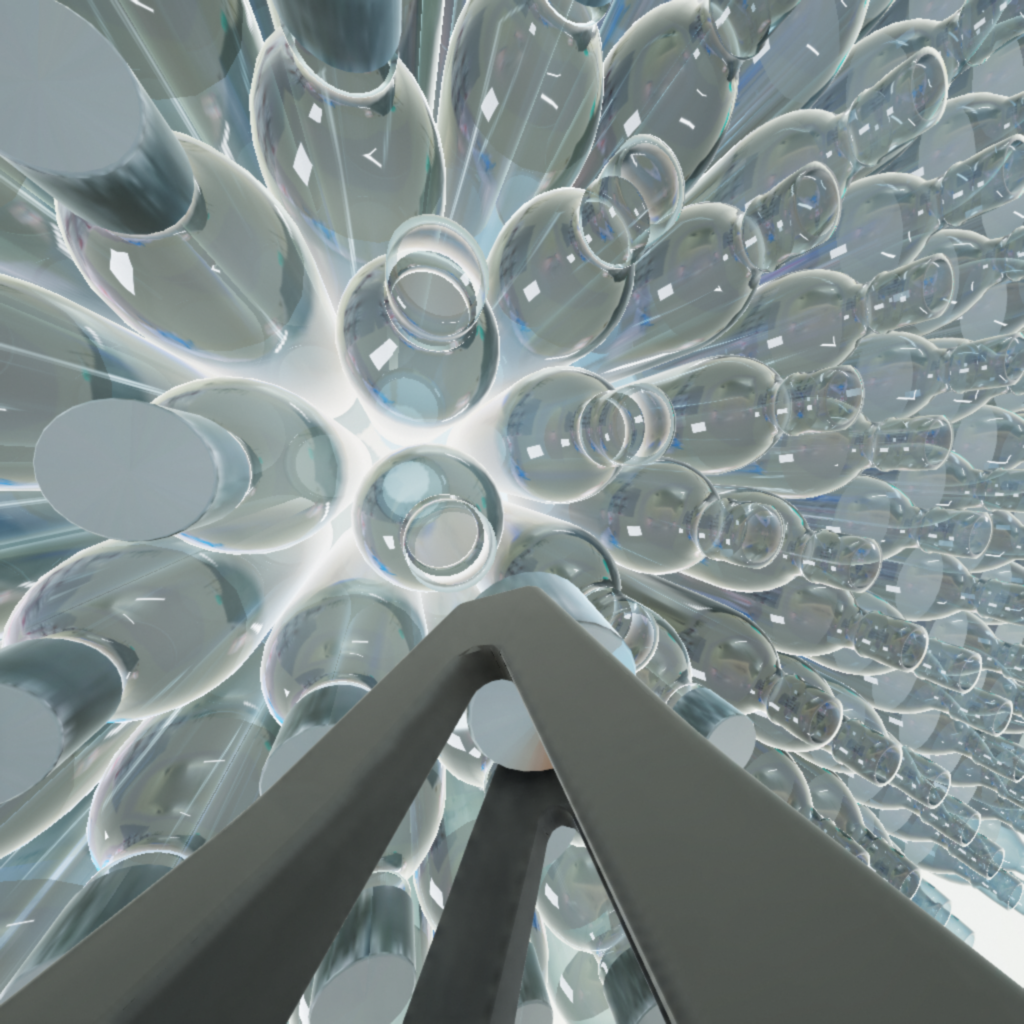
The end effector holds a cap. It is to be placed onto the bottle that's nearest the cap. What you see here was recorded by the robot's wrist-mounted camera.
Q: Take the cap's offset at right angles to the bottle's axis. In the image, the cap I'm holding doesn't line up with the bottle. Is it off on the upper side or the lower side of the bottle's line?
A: lower

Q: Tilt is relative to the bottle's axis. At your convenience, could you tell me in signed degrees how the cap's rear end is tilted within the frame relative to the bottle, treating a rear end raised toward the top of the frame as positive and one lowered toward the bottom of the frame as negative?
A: -9°

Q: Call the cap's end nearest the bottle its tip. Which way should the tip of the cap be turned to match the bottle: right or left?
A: Left

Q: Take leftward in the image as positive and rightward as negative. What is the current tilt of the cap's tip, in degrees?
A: -4°

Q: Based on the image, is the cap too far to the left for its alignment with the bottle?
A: No

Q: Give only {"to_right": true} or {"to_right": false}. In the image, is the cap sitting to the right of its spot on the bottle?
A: {"to_right": true}

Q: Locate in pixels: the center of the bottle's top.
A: [452, 548]

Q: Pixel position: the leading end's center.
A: [526, 635]

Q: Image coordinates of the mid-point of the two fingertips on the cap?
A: [527, 666]

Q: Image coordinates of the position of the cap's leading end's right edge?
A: [590, 628]

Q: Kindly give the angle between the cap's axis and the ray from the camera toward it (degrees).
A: 40

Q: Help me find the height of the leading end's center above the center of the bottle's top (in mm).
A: 30.3

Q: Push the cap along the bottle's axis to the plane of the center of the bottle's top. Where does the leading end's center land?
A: [488, 586]
